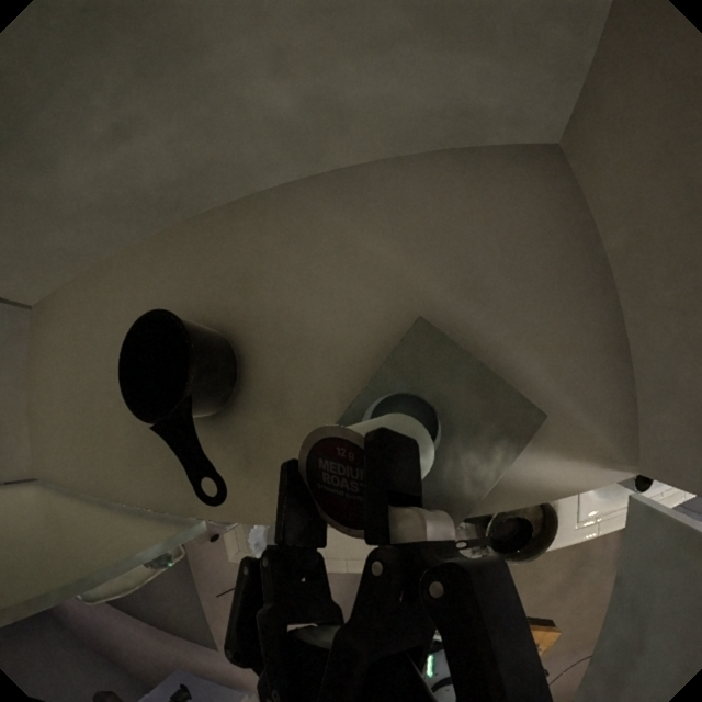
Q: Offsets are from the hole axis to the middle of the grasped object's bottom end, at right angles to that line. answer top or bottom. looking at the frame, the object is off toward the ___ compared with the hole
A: bottom
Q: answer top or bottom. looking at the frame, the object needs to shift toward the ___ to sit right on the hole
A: top
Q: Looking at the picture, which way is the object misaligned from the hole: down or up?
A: Down
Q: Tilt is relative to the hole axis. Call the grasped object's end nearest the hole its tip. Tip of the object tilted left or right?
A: Right
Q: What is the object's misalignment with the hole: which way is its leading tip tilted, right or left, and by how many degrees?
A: Right, 25 degrees
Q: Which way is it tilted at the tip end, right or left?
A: right
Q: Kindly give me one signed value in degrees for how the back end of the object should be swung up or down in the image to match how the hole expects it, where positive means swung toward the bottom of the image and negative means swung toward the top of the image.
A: -11°
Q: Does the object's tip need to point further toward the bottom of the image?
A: Yes
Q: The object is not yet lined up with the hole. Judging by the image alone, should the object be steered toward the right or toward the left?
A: Toward the left
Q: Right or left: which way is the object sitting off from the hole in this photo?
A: right
